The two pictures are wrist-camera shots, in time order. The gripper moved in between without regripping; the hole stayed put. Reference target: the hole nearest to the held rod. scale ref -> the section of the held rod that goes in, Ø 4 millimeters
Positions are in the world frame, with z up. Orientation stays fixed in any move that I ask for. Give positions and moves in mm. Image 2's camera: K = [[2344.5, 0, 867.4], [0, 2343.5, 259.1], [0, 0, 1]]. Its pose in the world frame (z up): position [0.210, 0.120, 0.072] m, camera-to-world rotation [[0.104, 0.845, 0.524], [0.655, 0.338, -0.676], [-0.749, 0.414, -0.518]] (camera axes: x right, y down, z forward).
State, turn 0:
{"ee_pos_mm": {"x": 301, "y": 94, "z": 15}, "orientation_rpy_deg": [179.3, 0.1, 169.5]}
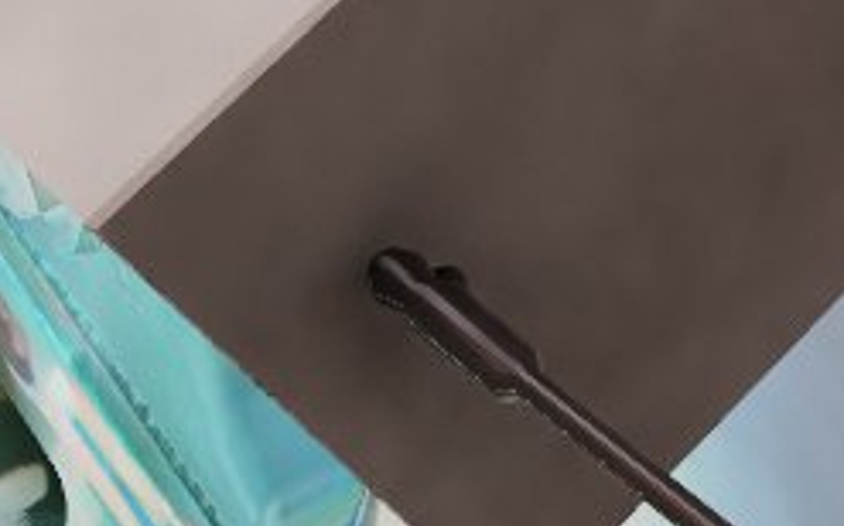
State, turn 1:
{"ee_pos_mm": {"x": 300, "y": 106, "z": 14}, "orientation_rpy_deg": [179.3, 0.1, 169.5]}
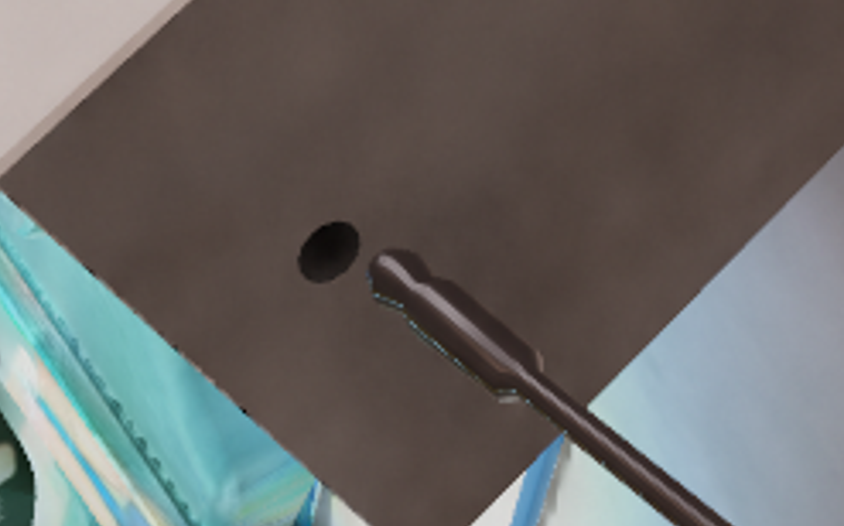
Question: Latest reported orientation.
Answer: [179.3, 0.1, 169.5]
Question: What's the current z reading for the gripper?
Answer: 14
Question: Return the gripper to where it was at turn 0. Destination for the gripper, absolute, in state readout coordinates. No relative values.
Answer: {"x": 301, "y": 94, "z": 15}
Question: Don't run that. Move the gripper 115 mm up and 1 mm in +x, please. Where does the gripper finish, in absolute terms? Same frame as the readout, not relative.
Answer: {"x": 301, "y": 106, "z": 129}
